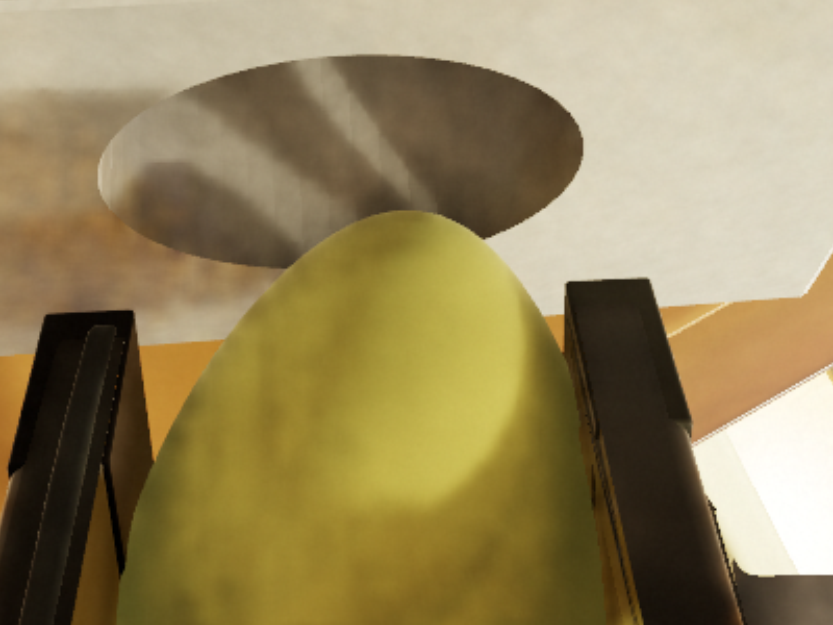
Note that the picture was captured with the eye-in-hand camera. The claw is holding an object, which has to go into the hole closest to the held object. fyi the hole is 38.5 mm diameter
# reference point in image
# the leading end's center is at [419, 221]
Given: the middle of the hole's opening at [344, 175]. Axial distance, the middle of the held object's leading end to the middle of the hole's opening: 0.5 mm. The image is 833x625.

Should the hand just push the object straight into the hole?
No. Swing the object's rear end 11° to the right and 3° away from the viewer, pivoting on its leading end. Move the object 5.8 mm to the left and 9.1 mm toward the viewer. Then push it straight in.
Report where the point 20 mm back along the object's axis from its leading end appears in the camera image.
[389, 449]
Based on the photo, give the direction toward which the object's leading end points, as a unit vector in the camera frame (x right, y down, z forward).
[0.09, -0.82, 0.56]
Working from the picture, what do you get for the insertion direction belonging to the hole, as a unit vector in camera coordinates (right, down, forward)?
[-0.10, -0.86, 0.50]
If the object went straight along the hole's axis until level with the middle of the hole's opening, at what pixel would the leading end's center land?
[418, 216]
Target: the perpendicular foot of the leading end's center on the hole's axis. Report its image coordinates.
[345, 181]
